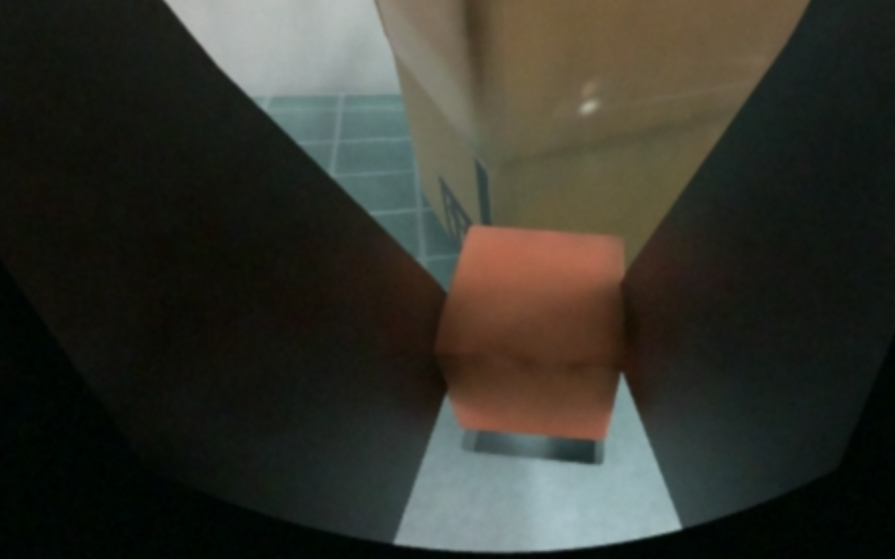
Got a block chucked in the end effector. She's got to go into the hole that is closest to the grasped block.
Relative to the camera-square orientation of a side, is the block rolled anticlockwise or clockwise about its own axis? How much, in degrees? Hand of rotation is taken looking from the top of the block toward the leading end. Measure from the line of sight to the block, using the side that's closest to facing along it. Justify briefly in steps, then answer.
Across its leading end, its midline runs from x=473, y=366 to x=608, y=377
Square to the camera, that would run from x=472, y=376 to x=607, y=368
So it's rolled about 9° clockwise
=> 9° clockwise
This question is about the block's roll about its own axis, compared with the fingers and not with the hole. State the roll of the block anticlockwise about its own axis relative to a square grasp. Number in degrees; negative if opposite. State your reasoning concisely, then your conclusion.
Across its leading end, its midline runs from x=473, y=366 to x=608, y=377
Square in the fingers, that would run from x=472, y=375 to x=607, y=368
So it's rolled about 8° clockwise
=> -8
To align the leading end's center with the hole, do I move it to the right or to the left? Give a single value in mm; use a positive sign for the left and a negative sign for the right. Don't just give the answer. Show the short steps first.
Leading end at x=540, y=372, hole at x=540, y=395
Gap along the axis ≈ 12.6 mm
Pushed straight in, it lands at x=539, y=396
Its miss has a component of 1.2 px to the left
Scale that way ≈ 3.51 px/mm
Offset = 1.2 / 3.51 = 0.3 mm
=> -0.3
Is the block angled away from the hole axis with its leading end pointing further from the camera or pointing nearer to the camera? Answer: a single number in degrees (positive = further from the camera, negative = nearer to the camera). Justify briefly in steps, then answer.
If it were straight, the block would be seen about 33° from end-on
It's seen about 30° from end-on
Its top leans 33 - 30 = 3° nearer to the camera, so its leading end points further from the camera
=> 3
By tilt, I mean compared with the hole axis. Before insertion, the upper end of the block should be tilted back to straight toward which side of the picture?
Right
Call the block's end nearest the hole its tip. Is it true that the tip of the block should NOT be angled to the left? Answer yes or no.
no
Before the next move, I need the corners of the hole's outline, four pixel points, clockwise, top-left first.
x=487, y=337, x=606, y=350, x=603, y=465, x=459, y=450
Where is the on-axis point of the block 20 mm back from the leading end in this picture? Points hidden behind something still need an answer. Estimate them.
x=538, y=328
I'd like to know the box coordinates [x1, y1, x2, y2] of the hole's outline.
[459, 337, 606, 465]
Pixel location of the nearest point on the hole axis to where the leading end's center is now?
x=541, y=371
